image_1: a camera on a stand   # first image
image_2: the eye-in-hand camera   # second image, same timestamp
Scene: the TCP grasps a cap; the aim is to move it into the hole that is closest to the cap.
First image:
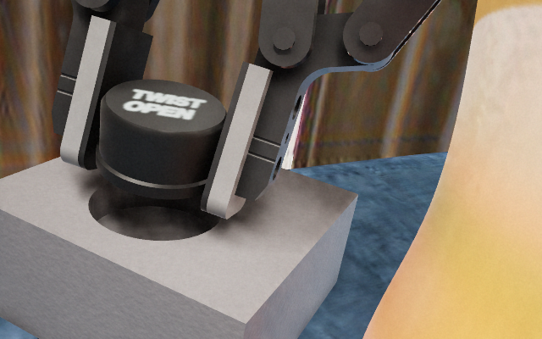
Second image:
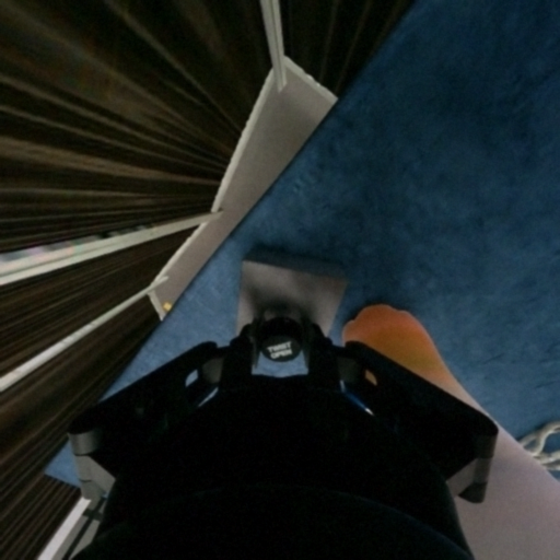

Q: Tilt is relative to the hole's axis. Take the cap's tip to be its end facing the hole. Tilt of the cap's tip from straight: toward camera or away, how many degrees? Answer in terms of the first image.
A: Away, 7°
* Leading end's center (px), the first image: (161, 163)
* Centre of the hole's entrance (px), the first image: (157, 205)
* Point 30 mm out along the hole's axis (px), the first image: (166, 99)
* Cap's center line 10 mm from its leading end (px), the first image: (165, 129)
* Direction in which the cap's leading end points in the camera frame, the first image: [-0.20, 0.84, 0.49]
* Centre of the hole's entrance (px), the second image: (282, 322)
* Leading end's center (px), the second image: (281, 332)
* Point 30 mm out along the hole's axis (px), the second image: (279, 348)
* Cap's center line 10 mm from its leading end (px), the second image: (281, 342)
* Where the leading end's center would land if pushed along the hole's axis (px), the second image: (282, 322)
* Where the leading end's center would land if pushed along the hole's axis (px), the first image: (157, 205)

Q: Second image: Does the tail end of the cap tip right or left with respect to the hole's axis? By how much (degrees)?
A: 5° right

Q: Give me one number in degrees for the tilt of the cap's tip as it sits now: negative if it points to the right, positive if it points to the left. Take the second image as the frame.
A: +5°
